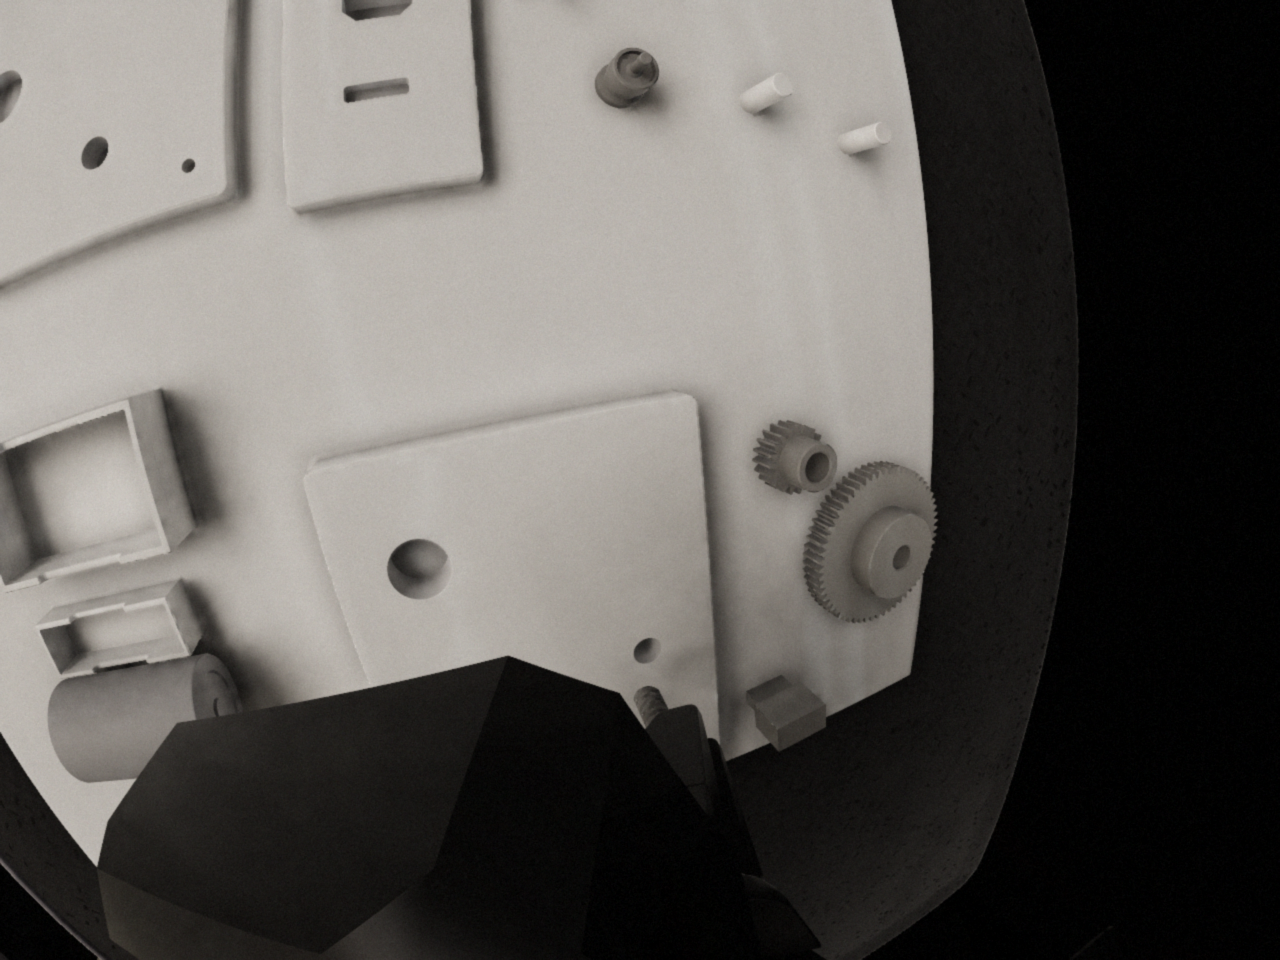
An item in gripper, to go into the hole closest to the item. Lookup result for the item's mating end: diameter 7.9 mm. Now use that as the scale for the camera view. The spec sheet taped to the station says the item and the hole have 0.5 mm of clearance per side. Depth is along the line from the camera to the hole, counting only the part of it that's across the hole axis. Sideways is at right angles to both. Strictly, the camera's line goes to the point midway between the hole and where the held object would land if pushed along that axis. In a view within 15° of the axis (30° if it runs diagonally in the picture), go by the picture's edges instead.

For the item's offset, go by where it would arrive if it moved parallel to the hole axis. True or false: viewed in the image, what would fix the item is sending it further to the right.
True
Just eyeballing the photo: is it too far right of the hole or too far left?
It's too far left.
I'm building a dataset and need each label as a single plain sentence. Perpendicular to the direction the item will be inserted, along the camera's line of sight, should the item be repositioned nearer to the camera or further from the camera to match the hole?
It should be repositioned nearer to the camera.
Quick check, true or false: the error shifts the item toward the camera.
False
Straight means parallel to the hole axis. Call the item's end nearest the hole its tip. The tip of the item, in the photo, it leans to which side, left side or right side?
right
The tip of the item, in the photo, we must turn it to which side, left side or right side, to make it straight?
left
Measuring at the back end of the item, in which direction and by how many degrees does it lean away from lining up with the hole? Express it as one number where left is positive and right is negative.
+5.9°
